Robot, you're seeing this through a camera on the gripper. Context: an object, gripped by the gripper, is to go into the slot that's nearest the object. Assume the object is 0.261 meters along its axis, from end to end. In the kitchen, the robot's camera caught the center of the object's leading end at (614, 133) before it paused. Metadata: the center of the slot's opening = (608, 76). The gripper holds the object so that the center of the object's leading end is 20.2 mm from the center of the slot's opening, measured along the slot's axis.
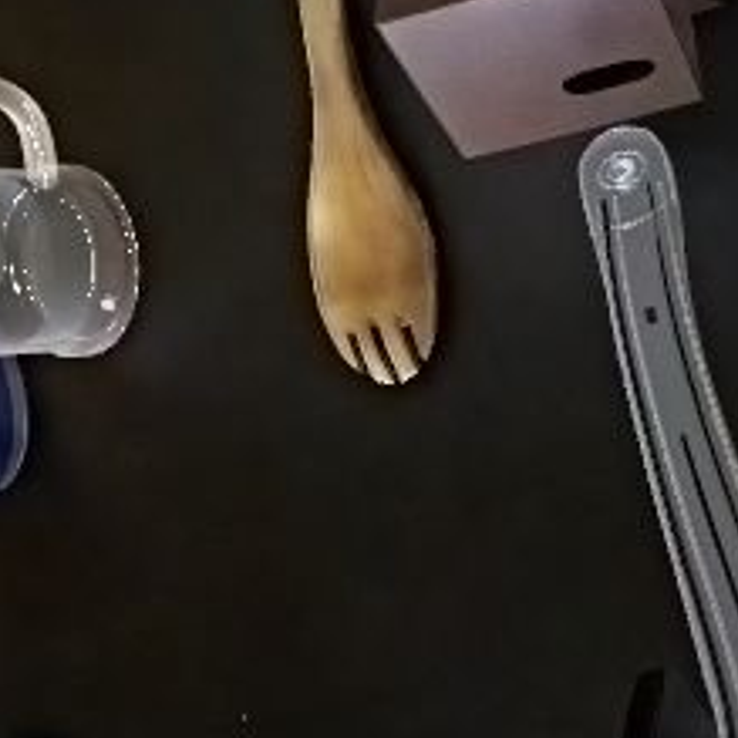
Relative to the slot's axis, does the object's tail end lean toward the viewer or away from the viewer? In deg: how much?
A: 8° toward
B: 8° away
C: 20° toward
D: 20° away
A

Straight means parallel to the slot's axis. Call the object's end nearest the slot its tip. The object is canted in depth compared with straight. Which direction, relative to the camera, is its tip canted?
Away from the camera

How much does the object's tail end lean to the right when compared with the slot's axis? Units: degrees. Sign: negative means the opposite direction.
6

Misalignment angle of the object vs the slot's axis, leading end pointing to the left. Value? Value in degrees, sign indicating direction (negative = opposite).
6

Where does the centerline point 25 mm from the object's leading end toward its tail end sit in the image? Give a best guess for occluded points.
(630, 201)

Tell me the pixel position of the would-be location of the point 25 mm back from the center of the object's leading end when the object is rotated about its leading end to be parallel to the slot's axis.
(620, 212)

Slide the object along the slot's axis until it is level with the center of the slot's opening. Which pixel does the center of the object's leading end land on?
(609, 76)

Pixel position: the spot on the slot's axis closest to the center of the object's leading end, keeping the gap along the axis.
(613, 134)

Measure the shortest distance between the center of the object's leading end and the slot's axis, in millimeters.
0.3
